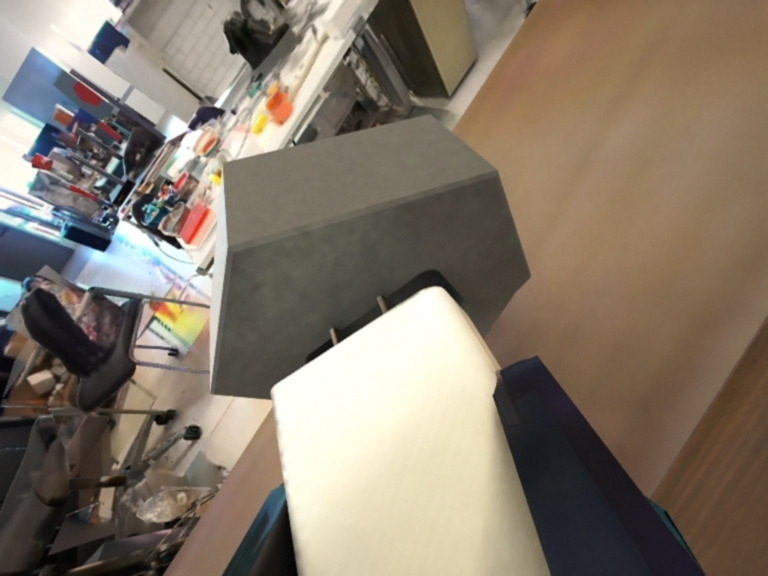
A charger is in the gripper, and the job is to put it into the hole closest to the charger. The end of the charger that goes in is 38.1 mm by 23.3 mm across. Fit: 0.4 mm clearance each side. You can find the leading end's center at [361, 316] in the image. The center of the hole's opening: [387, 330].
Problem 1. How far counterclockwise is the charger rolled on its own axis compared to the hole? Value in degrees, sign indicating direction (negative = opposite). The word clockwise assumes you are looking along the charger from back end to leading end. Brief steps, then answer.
Across its leading end, its midline runs from [336, 332] to [387, 298]
Matched to the hole, that would run from [337, 333] to [387, 298]
So it's rolled about 2° clockwise
So: -2

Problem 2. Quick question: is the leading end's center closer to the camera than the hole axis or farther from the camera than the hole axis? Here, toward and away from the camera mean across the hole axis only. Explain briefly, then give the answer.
Leading end at [361, 316], hole at [387, 330]
Gap along the axis ≈ 0.4 mm
Pushed straight in, it lands at [361, 314]
Its miss has a component of 25.2 px closer to the camera
Scale that way ≈ 2.17 px/mm
Offset = 25.2 / 2.17 = 11.6 mm
So: closer

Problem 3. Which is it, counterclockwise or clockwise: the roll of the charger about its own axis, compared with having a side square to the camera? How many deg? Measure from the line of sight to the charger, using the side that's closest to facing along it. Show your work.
Across its leading end, its midline runs from [336, 332] to [387, 298]
Square to the camera, that would run from [330, 328] to [391, 304]
So it's rolled about 24° counterclockwise
So: 24° counterclockwise

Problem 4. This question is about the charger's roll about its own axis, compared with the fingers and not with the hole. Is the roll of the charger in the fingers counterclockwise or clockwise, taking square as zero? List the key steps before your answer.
Across its leading end, its midline runs from [336, 332] to [387, 298]
Square in the fingers, that would run from [337, 333] to [387, 298]
So it's rolled about 2° clockwise
So: clockwise

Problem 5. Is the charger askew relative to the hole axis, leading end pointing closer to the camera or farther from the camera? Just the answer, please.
closer

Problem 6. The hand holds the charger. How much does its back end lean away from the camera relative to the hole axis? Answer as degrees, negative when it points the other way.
+3
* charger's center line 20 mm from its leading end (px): [396, 406]
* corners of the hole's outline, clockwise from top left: [298, 362], [432, 263], [467, 302], [357, 376]
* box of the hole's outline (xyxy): [298, 263, 467, 376]
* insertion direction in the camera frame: [-0.36, -0.73, 0.59]
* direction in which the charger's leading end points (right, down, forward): [-0.35, -0.76, 0.55]
